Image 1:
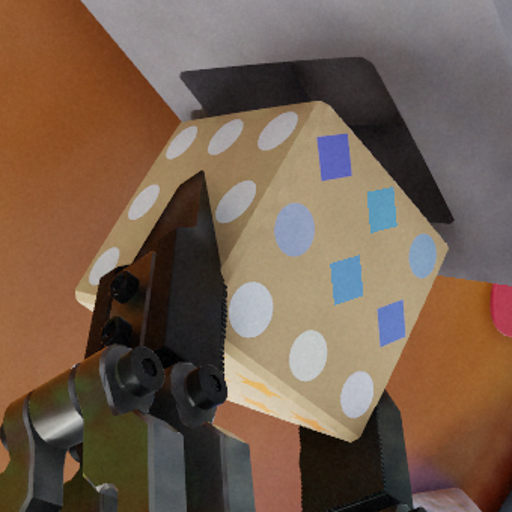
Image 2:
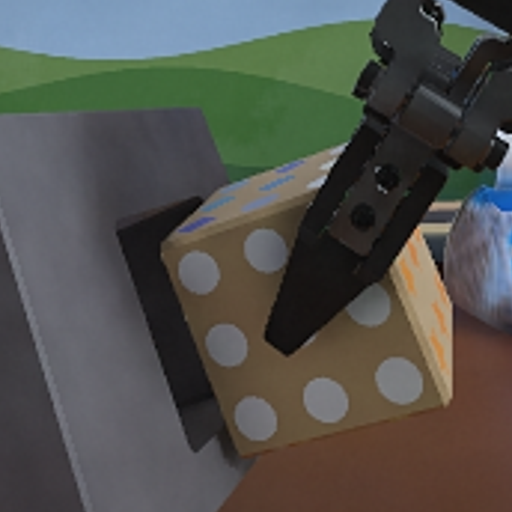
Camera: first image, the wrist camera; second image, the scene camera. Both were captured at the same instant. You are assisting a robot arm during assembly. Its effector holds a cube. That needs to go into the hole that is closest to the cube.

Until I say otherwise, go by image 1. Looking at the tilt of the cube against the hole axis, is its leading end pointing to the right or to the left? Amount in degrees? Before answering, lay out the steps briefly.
Leading end at (314, 178)
30 mm back along its center line: (257, 282)
If it were straight, that would be at (260, 281)
The difference has a component of 2.3 px to the left
At about 4.4 px/mm, that's 2.3 / 4.4 = 0.5 mm
Its rear end leans asin(0.5 / 30) = 1° that way, so its leading end points to the right
Answer: right, 1 degree
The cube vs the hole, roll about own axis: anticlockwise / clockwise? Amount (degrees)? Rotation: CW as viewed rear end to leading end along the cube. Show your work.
Across its leading end, its midline runs from (245, 107) to (372, 240)
Matched to the hole, that would run from (259, 106) to (359, 238)
So it's rolled about 10° anticlockwise
Answer: anticlockwise, 10 degrees
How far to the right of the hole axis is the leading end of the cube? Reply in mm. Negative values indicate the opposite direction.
2.9
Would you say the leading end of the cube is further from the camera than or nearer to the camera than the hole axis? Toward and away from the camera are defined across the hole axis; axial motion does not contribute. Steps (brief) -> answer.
Image 1: leading end at (314, 178), hole at (317, 146)
Image 2: leading end at (225, 308), hole at (197, 305)
Let g be the gap along the axis, d the offset away from image 1's camera, and s the offset to the right in image 1
s ≈ 2.9 mm
In image 1 it looks 7.2 mm out along the axis: 0.85 g + 0.53 d - 0.01 s = 7.2
In image 2 it looks 3.2 mm across the axis (down is positive): 0.63 d - 0.77 s = 3.2
Solving: g = 3.1 mm, d = 8.6 mm
Answer: further
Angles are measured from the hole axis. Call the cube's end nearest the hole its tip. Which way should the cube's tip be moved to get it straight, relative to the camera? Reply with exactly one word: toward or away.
away
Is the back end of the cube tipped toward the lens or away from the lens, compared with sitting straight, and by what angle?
Away from the lens, 4°
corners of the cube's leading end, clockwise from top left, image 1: (181, 118), (327, 94), (453, 245), (305, 236)
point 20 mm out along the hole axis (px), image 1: (281, 214)
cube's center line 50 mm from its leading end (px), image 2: (400, 253)
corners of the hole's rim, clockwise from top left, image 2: (112, 220), (201, 194), (270, 376), (192, 457)
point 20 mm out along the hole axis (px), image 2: (263, 279)
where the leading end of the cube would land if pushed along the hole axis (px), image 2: (215, 312)
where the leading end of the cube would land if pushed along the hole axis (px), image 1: (319, 168)
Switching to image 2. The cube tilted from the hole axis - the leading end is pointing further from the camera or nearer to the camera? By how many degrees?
nearer, 2 degrees
